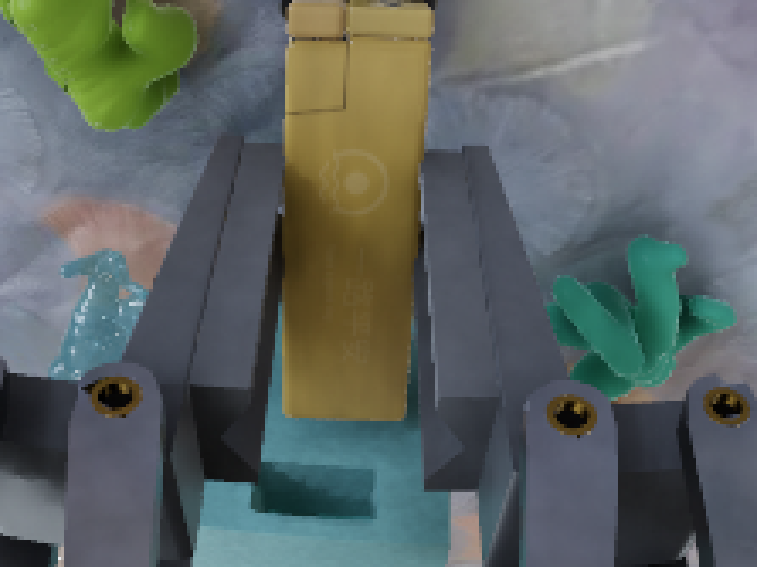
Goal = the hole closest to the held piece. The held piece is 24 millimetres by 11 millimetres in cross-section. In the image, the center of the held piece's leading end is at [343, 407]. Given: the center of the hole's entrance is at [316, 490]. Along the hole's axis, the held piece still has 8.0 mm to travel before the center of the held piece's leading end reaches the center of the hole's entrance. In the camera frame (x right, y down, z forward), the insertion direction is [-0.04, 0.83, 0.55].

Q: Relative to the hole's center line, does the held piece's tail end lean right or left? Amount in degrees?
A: right, 2 degrees
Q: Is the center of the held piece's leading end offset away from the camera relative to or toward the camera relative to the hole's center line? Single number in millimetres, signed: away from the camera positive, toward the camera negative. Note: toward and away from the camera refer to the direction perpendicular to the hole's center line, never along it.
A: 14.9
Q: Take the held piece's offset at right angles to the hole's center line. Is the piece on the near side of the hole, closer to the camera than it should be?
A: No
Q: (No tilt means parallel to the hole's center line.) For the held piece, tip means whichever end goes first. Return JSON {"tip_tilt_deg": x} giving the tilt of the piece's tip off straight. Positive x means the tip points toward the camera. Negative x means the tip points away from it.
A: {"tip_tilt_deg": 20}
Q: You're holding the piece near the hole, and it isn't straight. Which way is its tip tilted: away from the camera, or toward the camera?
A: toward
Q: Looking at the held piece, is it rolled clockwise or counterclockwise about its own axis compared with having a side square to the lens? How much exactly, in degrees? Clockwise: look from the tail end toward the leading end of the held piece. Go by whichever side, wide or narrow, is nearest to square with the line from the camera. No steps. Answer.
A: counterclockwise, 1 degree
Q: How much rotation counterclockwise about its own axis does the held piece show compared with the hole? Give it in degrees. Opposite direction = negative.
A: 4
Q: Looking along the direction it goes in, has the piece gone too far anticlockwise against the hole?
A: Yes
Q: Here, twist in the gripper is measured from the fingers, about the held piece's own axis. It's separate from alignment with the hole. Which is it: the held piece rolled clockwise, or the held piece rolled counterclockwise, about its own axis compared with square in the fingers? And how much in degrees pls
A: counterclockwise, 1 degree
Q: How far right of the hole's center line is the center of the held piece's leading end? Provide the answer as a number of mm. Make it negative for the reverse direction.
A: 5.8
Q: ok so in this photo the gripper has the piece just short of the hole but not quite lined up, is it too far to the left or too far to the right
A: too far to the right
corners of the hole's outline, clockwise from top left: [256, 459], [381, 469], [379, 521], [248, 511]
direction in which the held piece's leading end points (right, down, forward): [-0.05, 0.97, 0.23]
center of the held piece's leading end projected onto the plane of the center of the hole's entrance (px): [343, 429]
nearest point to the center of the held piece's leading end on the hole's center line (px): [315, 470]
